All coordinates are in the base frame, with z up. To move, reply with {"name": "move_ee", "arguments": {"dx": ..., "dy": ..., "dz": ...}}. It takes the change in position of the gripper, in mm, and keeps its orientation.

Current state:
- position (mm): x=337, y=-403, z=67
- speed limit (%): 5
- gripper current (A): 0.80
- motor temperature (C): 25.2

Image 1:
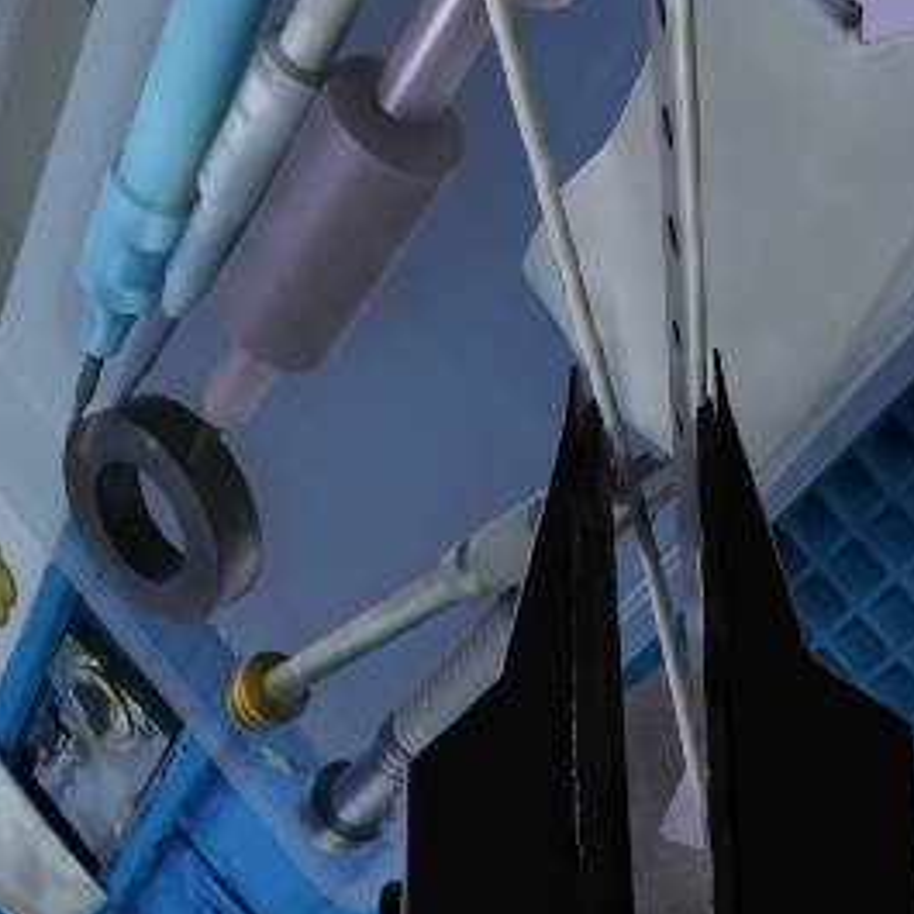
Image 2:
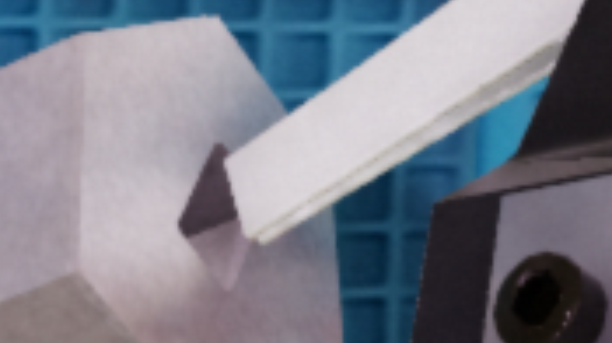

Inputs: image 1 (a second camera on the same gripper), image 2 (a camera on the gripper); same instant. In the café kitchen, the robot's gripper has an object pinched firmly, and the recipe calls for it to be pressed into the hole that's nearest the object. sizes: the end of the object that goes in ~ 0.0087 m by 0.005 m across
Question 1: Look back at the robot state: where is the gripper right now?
x=337, y=-403, z=67
